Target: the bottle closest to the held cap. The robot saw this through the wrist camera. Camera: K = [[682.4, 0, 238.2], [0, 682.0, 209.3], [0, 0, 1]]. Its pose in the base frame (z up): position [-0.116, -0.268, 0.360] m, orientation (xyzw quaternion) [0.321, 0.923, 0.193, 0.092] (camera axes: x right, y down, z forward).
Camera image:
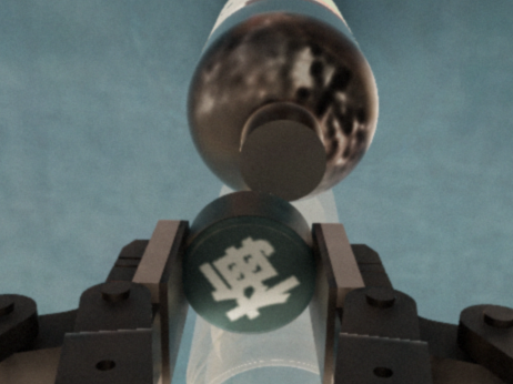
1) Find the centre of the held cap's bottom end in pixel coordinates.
[249, 247]

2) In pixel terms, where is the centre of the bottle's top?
[282, 162]

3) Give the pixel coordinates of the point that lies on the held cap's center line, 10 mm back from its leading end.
[249, 269]

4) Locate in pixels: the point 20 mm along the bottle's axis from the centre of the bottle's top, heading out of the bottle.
[283, 190]

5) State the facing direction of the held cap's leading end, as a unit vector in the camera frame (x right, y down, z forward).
[0.03, -0.42, 0.91]

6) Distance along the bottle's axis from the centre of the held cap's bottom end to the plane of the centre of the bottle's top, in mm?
33.0 mm

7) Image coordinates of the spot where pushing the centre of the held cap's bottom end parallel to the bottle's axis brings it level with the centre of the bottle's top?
[253, 192]

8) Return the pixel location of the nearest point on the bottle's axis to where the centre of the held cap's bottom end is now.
[284, 212]

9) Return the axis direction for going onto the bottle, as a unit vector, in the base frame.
[0.00, 0.00, -1.00]

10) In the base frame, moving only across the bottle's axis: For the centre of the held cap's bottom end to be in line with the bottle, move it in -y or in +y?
-y

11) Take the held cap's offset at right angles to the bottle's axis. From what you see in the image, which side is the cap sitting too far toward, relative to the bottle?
The left

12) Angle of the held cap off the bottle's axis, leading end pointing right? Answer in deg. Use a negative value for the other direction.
-1

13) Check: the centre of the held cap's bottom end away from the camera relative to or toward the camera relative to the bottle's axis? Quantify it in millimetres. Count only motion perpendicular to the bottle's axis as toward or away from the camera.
9.3 mm away

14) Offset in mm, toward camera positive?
-9.3 mm

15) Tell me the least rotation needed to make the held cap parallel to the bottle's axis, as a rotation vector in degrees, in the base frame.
[1, 0, 0]
